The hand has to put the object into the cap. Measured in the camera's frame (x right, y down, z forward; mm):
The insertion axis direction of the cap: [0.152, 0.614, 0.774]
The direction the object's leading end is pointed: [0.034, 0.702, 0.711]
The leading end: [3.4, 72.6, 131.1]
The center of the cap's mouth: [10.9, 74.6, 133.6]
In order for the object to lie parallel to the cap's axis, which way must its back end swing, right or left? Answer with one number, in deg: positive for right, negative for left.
-7
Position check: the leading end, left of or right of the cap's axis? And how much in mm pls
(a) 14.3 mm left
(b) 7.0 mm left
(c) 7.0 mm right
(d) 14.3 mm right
b
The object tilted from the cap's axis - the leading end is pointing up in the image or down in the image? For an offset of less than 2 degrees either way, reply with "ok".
Down
